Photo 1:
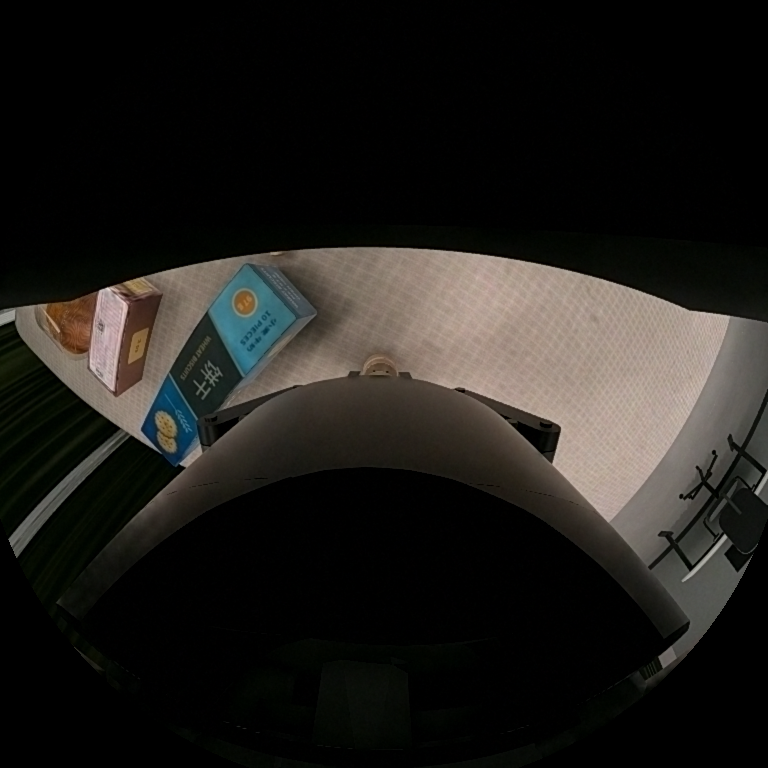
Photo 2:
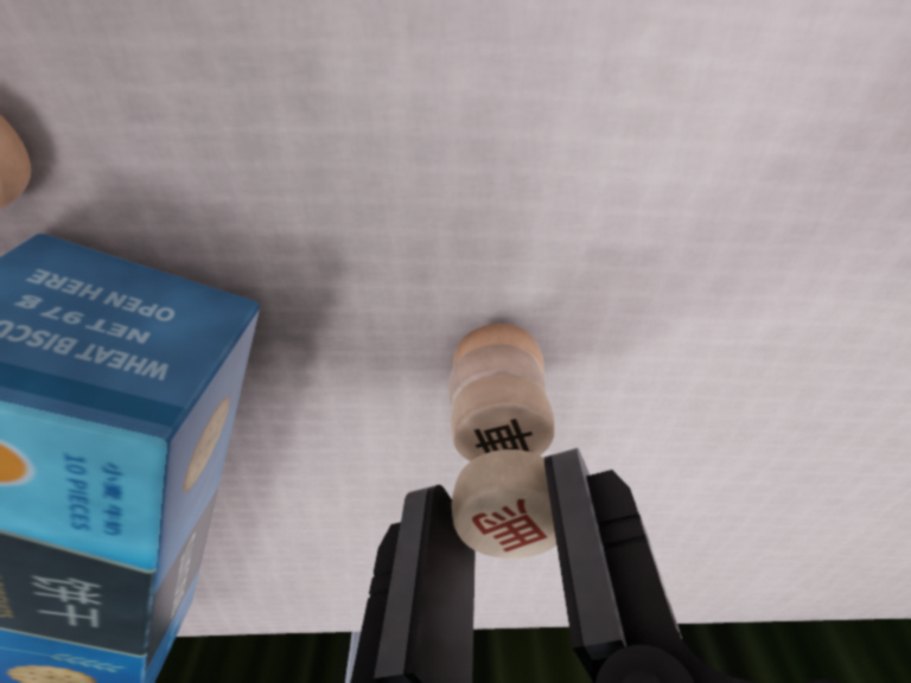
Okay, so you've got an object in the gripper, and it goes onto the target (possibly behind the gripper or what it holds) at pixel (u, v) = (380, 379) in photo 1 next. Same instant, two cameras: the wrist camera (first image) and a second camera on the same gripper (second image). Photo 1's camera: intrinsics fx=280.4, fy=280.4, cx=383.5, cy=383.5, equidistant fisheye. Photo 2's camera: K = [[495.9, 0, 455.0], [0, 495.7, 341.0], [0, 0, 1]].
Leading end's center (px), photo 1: (379, 388)
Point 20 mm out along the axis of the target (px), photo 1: (380, 391)
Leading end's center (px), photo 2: (509, 486)
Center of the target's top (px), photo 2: (503, 439)
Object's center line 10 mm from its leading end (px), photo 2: (511, 524)
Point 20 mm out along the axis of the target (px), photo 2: (513, 517)
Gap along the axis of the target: 10.9 mm
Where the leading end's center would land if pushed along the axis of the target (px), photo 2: (504, 446)
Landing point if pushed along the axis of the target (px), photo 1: (379, 382)

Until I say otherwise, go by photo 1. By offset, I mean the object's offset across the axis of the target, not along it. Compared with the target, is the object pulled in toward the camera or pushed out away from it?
Pushed out

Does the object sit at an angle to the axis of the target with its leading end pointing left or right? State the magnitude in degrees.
Right, 1°

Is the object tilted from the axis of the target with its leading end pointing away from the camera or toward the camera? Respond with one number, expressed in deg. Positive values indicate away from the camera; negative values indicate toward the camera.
8

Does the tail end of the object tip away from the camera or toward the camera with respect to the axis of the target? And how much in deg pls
Toward, 8°
